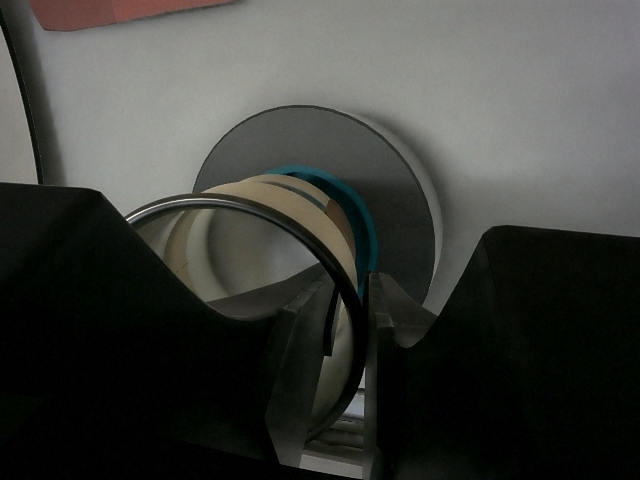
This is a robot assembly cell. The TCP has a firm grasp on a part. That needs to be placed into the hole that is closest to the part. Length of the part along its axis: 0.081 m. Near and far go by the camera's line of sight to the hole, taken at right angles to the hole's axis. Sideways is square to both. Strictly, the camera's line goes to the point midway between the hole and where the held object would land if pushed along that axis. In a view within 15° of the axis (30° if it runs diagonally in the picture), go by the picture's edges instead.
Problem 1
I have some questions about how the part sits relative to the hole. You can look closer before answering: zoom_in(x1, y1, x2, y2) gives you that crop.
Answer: zoom_in(120, 110, 430, 420)
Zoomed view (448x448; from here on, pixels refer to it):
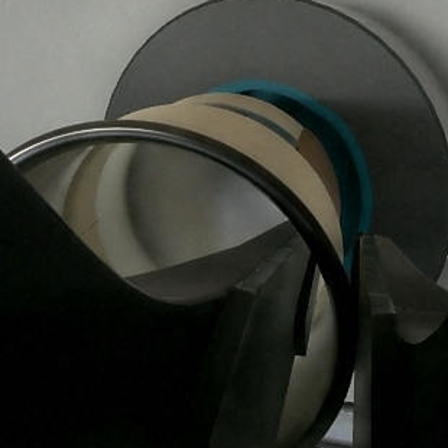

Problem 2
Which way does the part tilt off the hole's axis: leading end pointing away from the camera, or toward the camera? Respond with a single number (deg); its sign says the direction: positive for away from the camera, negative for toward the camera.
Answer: 11

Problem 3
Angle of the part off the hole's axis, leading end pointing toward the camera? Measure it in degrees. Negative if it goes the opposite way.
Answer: -11

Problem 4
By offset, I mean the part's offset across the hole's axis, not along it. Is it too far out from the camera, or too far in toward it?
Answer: Too far out from the camera, 2.5 mm.

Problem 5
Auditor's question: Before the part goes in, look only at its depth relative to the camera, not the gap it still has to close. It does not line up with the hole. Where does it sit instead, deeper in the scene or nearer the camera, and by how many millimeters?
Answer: Deeper in the scene, 2.5 mm

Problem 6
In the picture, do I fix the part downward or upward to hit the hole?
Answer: Fix it downward in the picture.

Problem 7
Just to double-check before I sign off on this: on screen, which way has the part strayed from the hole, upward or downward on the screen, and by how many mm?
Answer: Upward, 2.9 mm

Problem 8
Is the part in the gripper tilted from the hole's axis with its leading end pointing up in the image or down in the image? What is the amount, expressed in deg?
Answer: Up, 11°

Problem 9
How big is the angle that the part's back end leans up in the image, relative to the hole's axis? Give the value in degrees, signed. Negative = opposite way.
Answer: -11
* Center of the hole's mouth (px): [256, 194]
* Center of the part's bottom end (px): [228, 199]
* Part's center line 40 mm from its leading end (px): [195, 248]
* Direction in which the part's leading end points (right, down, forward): [0.11, -0.29, 0.95]
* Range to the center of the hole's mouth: 19.6 cm
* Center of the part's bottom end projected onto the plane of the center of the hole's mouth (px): [246, 189]
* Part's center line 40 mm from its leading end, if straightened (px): [156, 235]
